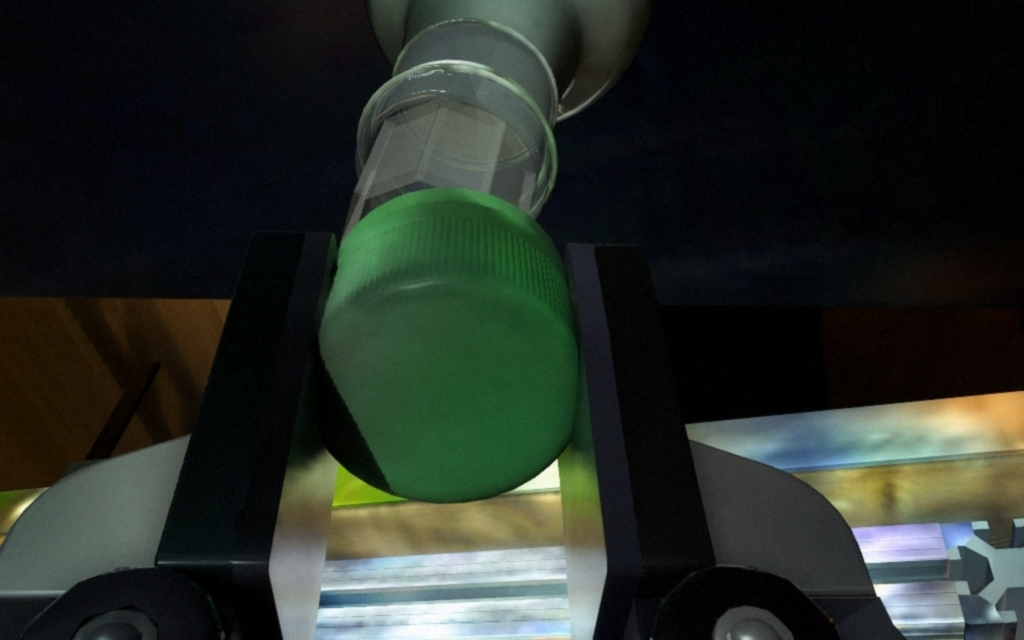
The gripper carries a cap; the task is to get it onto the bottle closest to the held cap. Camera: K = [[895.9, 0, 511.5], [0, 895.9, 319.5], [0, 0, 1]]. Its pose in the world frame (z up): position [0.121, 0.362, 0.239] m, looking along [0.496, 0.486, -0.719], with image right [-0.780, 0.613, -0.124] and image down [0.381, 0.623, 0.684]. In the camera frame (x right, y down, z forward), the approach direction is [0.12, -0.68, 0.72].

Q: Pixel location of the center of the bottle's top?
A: (429,247)
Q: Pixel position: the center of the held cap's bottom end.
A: (449,296)
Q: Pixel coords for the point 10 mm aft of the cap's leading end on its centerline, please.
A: (448,349)
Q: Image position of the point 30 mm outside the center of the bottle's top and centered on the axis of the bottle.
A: (364,460)
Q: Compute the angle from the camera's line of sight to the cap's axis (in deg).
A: 30.2
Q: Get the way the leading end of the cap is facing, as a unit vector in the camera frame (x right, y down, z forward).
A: [-0.05, -0.52, 0.85]
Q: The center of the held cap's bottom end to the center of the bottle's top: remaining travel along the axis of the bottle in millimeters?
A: 8.2 mm
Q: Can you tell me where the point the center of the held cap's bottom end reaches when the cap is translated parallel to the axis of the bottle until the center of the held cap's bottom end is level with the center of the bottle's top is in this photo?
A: (461,248)
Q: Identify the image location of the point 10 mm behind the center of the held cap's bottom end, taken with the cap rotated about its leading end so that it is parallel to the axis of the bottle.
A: (431,365)
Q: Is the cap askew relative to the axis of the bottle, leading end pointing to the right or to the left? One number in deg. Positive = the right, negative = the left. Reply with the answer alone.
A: -6.3
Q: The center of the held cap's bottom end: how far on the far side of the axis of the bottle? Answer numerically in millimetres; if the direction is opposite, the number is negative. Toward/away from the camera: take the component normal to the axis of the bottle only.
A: -1.2
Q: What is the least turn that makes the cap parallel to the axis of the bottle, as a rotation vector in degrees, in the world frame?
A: [-3, 15, 0]
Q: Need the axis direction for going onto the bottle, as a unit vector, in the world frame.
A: [0.00, 0.00, -1.00]
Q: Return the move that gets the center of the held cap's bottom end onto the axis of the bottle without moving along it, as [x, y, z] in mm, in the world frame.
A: [3.0, -2.1, 0.0]
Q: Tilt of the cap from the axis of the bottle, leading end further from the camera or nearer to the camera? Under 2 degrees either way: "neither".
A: further
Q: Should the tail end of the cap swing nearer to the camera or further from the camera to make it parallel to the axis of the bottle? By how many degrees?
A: 14.1 degrees further
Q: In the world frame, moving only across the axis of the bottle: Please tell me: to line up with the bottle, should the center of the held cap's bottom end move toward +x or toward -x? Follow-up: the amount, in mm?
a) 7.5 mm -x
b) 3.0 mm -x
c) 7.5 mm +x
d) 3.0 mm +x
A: d
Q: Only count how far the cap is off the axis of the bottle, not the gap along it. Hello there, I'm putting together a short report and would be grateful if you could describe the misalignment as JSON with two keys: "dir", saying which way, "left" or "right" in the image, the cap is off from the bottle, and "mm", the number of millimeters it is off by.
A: {"dir": "right", "mm": 3.5}
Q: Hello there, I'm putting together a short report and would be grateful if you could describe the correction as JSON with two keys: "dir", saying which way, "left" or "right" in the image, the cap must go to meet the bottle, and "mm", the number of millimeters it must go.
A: {"dir": "left", "mm": 3.5}
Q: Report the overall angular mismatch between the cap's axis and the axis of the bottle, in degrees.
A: 15.5
